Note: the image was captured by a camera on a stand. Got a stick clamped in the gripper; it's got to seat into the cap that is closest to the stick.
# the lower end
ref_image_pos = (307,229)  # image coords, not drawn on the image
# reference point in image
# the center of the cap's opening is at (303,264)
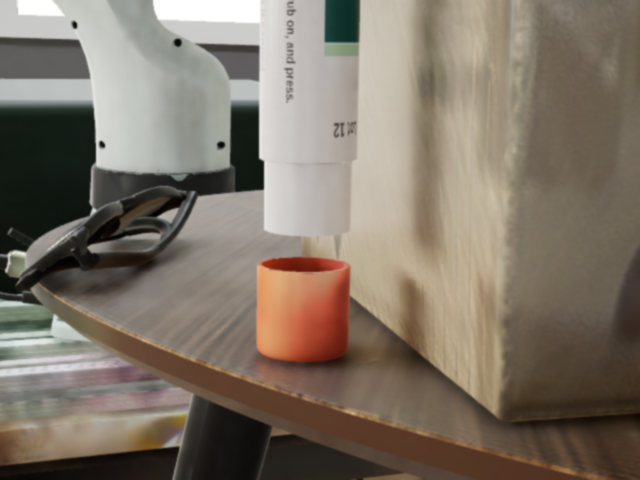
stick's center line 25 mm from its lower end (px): (308,137)
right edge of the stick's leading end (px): (350,229)
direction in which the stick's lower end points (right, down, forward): [-0.01, 0.98, 0.17]
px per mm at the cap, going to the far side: 0.6
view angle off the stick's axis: 81 degrees
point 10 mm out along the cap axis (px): (304,229)
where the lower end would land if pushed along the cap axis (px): (306,270)
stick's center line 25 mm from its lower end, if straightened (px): (309,137)
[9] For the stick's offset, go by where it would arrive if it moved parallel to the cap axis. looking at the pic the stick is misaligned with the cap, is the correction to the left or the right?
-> to the left
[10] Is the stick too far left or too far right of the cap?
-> right
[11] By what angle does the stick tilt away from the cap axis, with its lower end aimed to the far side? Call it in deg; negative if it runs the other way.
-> 1
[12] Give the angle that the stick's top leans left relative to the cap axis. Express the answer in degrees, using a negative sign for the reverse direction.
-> 0
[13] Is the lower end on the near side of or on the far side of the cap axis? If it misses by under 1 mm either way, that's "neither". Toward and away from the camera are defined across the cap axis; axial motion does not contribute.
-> near side
